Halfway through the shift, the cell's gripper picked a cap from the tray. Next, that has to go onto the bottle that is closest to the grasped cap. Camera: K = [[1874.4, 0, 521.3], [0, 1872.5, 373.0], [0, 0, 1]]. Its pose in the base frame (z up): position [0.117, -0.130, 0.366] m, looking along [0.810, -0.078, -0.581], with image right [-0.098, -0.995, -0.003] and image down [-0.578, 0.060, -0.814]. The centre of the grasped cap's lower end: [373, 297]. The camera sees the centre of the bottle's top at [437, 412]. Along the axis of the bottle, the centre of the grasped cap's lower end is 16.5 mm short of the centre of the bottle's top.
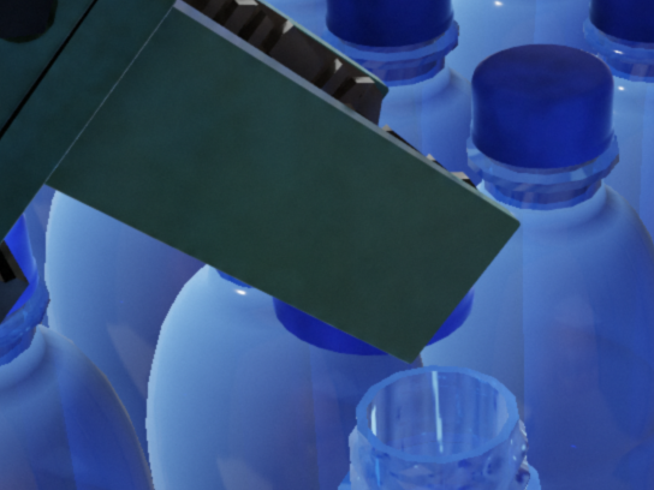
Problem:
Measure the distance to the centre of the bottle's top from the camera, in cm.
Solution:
27.7 cm
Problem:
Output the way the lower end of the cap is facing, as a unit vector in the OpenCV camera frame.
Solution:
[-0.02, 0.81, 0.59]
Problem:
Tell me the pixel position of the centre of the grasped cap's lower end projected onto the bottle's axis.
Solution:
[434, 319]
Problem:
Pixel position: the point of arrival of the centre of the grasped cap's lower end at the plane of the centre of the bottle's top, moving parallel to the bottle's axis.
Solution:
[379, 389]
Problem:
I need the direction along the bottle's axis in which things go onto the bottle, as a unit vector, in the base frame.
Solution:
[0.00, 0.00, -1.00]
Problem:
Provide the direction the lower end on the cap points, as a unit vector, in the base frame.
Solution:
[0.01, 0.02, -1.00]
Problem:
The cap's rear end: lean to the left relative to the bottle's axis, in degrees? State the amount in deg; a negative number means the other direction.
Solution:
-1
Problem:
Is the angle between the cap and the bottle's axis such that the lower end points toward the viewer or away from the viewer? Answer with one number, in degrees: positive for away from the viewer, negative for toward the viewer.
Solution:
1
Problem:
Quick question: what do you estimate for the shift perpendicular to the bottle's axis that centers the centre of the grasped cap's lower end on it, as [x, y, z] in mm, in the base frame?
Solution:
[-6.8, -8.4, 0.0]
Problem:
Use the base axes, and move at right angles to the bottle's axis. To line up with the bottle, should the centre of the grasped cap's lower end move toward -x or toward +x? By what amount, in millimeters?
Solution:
6.8 mm -x
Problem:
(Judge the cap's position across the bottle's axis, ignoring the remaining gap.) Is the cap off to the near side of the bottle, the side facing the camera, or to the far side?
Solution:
far
